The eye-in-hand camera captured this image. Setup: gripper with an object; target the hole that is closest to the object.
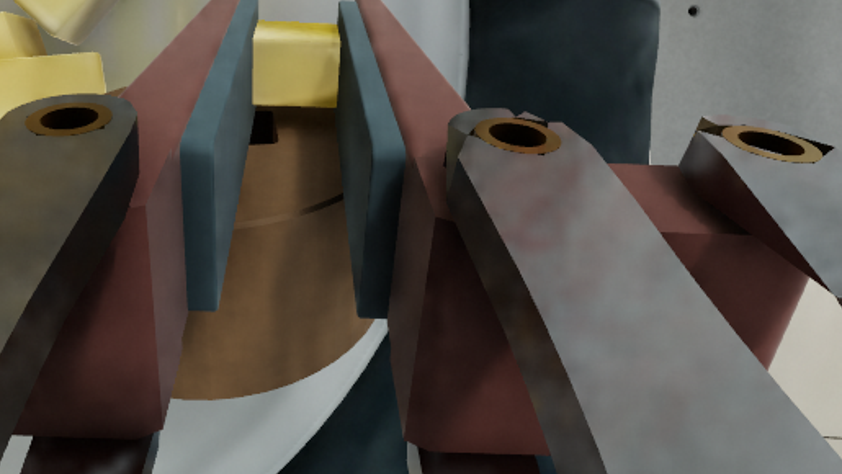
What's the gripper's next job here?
Tilt the object's rear end 4.6 degrees left, pivoting on its leading end. Move the object 13.2 mm left and 2.2 mm to the near side. Then push it straight in.
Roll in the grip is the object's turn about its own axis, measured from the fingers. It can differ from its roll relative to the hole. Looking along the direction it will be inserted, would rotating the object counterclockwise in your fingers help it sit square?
No
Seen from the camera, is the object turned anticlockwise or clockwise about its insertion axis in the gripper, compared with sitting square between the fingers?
Anticlockwise
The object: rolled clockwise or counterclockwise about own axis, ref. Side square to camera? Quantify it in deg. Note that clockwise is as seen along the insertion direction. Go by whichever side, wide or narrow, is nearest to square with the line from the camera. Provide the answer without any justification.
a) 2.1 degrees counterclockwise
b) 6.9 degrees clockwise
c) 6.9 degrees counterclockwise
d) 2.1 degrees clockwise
c
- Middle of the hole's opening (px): (216, 128)
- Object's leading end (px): (289, 94)
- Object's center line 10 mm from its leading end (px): (293, 40)
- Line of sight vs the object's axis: 69.7 degrees
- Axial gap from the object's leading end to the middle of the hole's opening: 5.2 mm
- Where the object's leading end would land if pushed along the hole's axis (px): (289, 121)
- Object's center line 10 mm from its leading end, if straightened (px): (288, 40)
